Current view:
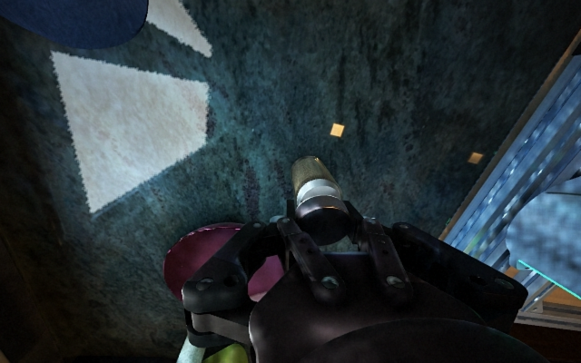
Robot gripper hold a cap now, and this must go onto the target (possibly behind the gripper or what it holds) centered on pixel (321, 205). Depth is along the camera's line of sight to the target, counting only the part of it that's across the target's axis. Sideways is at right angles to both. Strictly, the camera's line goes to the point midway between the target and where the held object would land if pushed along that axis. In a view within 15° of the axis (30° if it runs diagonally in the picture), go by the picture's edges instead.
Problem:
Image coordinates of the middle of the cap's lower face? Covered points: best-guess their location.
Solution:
(320, 215)
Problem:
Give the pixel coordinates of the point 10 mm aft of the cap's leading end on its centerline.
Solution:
(322, 224)
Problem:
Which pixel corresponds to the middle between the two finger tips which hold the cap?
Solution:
(316, 209)
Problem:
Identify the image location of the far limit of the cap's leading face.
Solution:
(326, 232)
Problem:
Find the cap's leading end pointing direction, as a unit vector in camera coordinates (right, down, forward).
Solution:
[-0.06, -0.55, 0.83]
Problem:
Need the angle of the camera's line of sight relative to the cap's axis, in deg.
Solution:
45°
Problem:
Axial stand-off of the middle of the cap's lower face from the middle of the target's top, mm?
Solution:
8.5 mm
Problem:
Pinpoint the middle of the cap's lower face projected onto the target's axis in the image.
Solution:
(323, 210)
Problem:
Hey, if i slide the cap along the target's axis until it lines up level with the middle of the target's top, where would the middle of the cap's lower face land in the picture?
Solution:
(318, 210)
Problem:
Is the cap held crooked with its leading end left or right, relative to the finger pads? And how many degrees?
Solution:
left, 3°
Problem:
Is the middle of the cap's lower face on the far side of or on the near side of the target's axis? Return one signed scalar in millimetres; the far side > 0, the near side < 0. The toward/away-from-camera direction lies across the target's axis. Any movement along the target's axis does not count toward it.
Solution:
+3.7
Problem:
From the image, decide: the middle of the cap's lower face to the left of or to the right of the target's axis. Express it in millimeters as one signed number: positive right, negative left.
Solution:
-4.0
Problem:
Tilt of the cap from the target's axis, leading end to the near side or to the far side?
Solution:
near side
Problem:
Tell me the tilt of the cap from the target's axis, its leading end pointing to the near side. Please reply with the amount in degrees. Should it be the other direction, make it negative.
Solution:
+9
